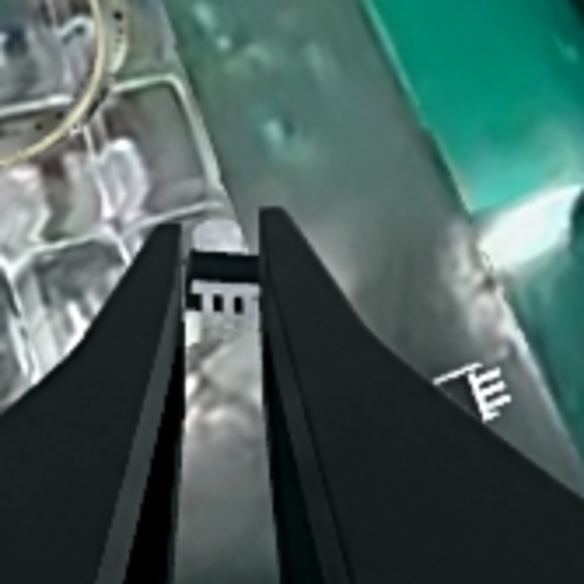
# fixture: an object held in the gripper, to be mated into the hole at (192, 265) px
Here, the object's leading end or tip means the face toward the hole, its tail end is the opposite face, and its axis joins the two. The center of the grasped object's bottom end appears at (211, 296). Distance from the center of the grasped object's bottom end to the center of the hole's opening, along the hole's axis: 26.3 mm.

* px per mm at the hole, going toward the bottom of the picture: 5.8
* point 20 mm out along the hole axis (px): (225, 244)
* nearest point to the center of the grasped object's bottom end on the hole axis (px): (238, 235)
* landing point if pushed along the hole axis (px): (169, 316)

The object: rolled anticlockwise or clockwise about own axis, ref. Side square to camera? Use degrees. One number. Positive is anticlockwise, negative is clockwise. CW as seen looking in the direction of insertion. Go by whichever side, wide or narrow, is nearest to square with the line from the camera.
28

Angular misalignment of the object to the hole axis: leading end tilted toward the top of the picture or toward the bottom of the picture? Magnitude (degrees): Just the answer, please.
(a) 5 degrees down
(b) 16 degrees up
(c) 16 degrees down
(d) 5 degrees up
c

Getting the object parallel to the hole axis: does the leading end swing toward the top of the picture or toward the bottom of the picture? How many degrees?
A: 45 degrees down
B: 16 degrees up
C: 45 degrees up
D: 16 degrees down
B

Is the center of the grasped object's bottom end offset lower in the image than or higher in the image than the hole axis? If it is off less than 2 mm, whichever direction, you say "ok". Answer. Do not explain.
lower
